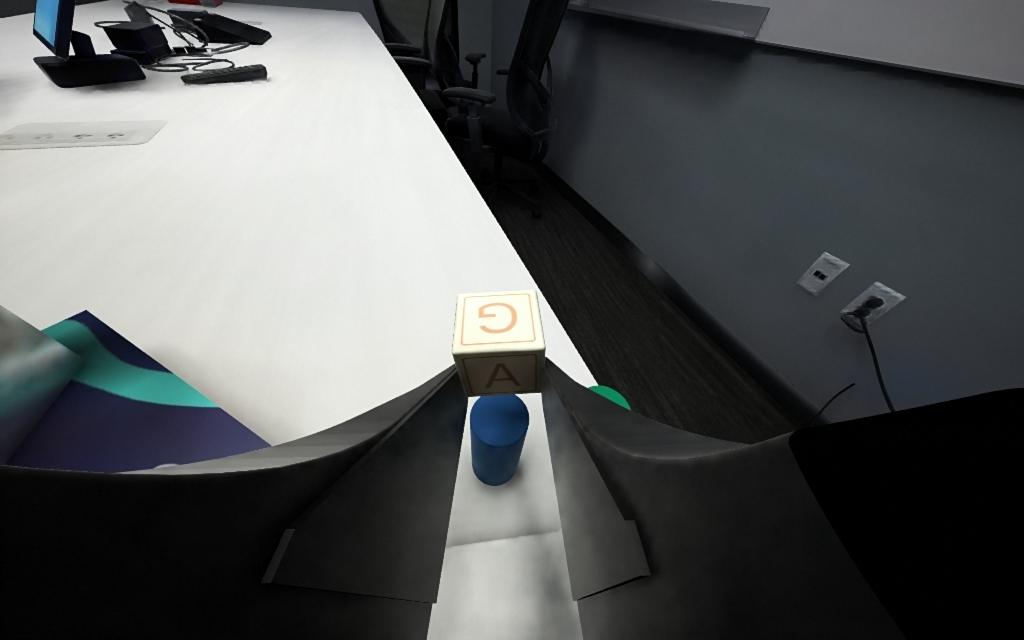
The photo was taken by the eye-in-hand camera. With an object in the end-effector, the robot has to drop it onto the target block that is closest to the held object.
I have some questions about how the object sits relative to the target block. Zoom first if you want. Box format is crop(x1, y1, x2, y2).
crop(390, 300, 590, 500)
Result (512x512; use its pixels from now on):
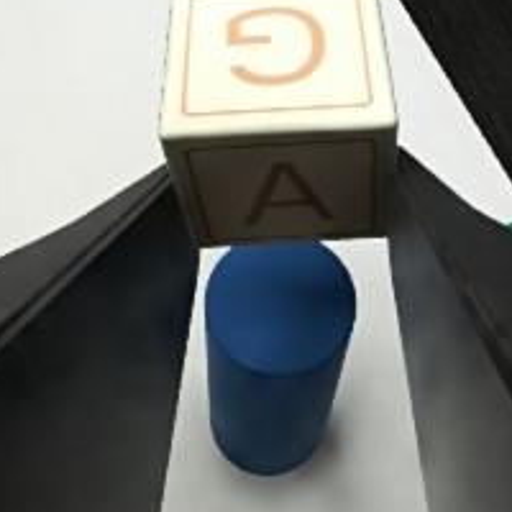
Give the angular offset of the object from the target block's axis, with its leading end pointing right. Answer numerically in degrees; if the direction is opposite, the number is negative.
+6
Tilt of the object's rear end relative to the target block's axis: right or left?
Left
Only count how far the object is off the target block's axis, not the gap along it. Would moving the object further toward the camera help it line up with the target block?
Yes
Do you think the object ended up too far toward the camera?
No
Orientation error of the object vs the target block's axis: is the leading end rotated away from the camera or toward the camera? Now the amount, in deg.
Away, 1°
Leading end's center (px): [290, 168]
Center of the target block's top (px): [281, 297]
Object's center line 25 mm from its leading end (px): [282, 65]
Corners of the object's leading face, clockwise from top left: [199, 106], [373, 96], [393, 240], [192, 253]
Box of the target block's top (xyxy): [203, 229, 357, 375]
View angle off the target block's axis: 26°
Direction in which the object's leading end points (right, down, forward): [0.02, 0.67, 0.74]
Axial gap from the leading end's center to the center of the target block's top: 33 mm
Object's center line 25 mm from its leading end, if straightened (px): [300, 64]
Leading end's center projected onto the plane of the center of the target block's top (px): [280, 267]
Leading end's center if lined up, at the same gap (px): [291, 201]
